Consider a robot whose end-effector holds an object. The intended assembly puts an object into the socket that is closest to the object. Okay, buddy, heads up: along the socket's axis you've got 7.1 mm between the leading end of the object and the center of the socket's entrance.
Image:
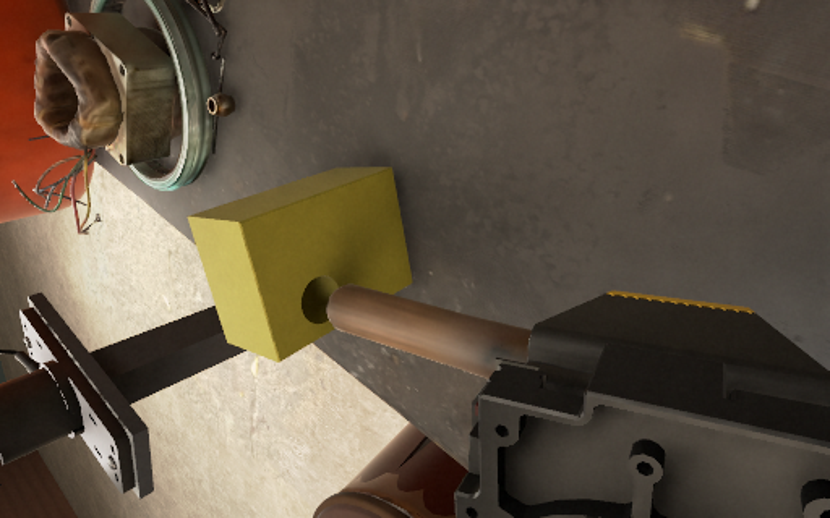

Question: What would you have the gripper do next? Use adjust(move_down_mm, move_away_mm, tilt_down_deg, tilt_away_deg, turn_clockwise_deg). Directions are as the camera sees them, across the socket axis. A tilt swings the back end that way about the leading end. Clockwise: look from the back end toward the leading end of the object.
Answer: adjust(-0.3, -5.4, -2, -5, 0)
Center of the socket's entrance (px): (321, 299)
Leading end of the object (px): (339, 305)
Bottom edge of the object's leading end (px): (334, 324)
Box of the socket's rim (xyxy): [301, 275, 339, 324]
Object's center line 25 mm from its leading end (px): (379, 317)
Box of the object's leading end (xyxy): [324, 285, 353, 324]
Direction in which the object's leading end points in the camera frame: [-0.79, -0.16, 0.60]
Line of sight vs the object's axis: 46.8°
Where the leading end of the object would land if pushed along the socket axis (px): (329, 302)
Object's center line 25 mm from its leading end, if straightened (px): (377, 314)
